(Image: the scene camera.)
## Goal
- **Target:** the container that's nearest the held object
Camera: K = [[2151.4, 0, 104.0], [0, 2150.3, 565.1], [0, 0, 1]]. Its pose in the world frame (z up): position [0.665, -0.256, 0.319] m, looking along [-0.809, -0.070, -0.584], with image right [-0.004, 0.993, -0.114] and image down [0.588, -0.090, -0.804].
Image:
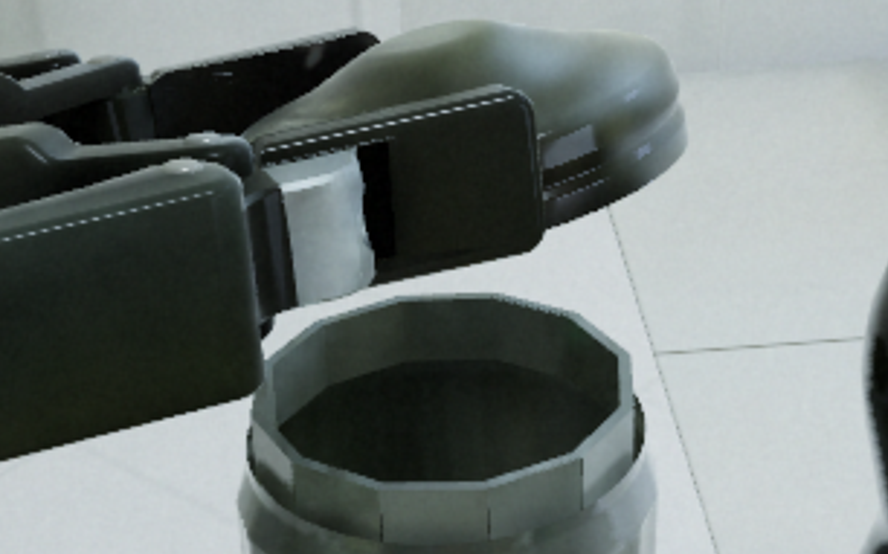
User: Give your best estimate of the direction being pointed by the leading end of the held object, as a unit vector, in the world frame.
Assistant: [0.21, 0.16, -0.97]
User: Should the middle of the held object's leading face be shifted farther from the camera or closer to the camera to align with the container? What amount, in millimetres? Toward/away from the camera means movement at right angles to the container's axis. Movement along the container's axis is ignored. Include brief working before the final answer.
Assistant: Leading end at (457, 186), container at (440, 382)
Gap along the axis ≈ 35.0 mm
Pushed straight on, it lands at (461, 386)
Its miss has a component of 4.3 px closer to the camera
Scale that way ≈ 3.31 px/mm
Offset = 4.3 / 3.31 = 1.3 mm
Answer: farther, 1.3 mm
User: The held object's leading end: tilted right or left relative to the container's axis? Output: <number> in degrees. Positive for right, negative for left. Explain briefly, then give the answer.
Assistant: Leading end at (457, 186)
20 mm back along its center line: (429, 56)
If it were straight, that would be at (454, 61)
The difference has a component of 25.1 px left
At about 6.99 px/mm, that's 25.1 / 6.99 = 3.6 mm
Its upper end leans asin(3.6 / 20) = 10° that way, so its leading end points right
Answer: 10
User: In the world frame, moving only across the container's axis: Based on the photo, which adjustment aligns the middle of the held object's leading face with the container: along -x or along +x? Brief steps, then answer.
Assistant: Move right ≈ -3.3 mm, along [0.11, 0.99, 0.00]
Move farther from the camera ≈ 1.3 mm, along [-0.99, 0.11, 0.00]
x: -3.3 × 0.11 + 1.3 × -0.99 = -1.6 mm
Answer: -x
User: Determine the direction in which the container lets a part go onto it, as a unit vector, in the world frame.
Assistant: [0.00, 0.00, -1.00]
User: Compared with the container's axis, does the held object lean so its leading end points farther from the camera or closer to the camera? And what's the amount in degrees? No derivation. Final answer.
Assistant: closer, 11 degrees
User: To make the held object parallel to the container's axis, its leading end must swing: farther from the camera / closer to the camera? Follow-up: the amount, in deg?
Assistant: farther, 11 degrees
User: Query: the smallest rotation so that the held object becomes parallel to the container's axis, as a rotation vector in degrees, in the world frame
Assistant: [-9, 12, 0]
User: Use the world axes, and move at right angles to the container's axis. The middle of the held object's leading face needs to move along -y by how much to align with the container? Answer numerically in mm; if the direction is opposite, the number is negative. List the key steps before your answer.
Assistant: Move right ≈ -3.3 mm, along [0.11, 0.99, 0.00]
Move farther from the camera ≈ 1.3 mm, along [-0.99, 0.11, 0.00]
y: -3.3 × 0.99 + 1.3 × 0.11 = -3.1 mm
Answer: 3.1
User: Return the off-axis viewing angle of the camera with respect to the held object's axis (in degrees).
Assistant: 74 degrees
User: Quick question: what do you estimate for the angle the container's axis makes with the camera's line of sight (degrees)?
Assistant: 58 degrees
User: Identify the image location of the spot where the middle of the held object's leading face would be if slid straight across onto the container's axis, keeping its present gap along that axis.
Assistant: (435, 184)
